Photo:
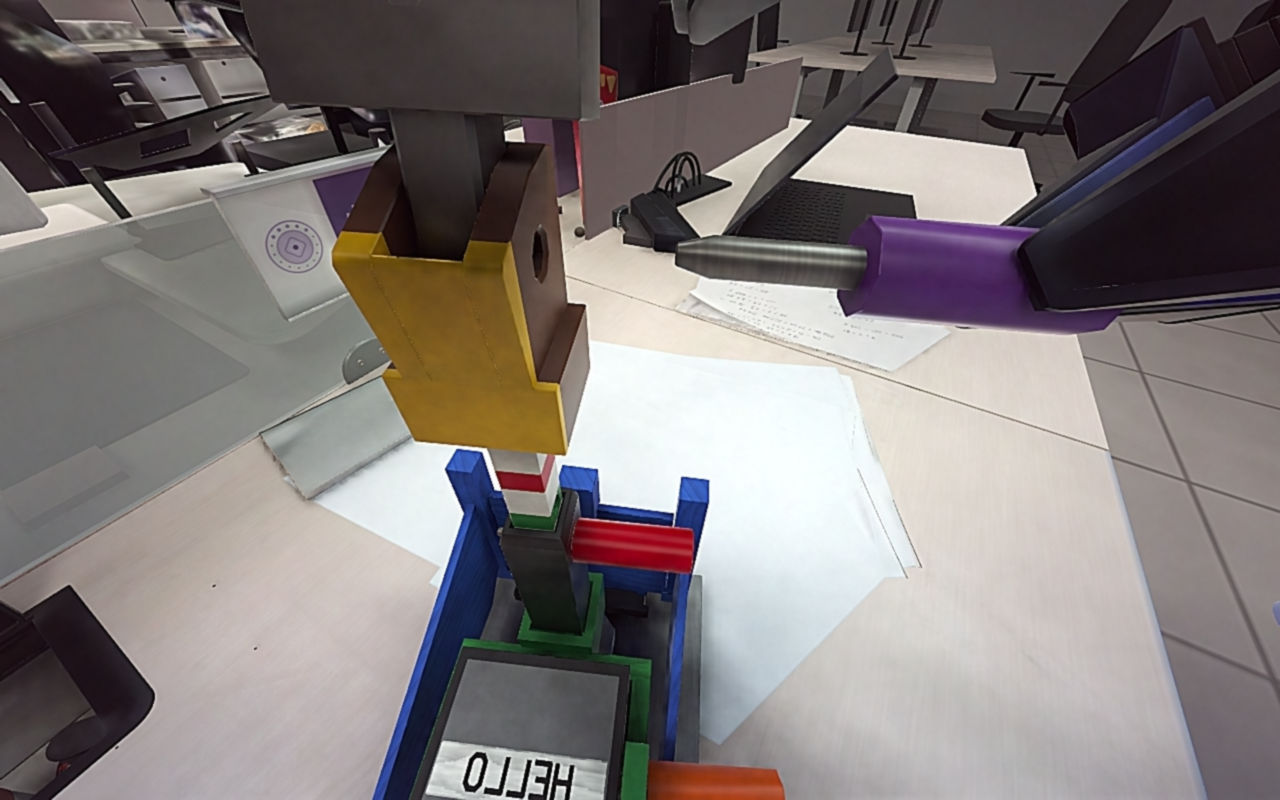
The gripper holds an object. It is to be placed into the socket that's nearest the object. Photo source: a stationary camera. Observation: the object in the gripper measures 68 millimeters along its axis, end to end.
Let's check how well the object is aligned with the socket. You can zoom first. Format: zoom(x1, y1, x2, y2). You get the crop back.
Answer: zoom(470, 60, 860, 450)
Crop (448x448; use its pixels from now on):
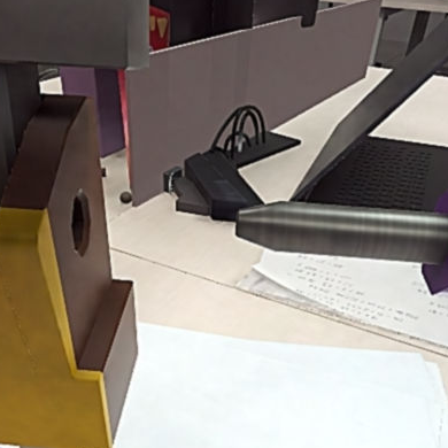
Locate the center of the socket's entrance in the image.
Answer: [80, 223]
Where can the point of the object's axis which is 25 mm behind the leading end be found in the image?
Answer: [409, 236]
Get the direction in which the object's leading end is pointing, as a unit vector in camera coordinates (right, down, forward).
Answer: [-1.00, -0.09, 0.02]
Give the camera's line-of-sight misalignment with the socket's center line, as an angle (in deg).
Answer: 73.7 degrees
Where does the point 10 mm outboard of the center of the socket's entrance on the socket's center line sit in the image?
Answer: [148, 228]
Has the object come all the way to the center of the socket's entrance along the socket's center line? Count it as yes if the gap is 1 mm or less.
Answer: No
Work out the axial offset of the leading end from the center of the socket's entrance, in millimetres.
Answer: 22.6 mm
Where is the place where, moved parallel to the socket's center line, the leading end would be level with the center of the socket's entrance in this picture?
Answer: [82, 212]
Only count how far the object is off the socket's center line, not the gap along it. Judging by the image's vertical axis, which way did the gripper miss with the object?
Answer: Up
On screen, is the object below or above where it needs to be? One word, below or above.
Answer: above
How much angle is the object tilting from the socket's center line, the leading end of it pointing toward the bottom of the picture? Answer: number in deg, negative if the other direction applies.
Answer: -0.3
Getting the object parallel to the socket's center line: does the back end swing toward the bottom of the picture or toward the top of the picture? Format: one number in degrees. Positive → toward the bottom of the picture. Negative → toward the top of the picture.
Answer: -0.3
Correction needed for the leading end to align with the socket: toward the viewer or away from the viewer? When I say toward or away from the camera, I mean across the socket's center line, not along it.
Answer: Toward
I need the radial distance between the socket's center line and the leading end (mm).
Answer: 1.9 mm
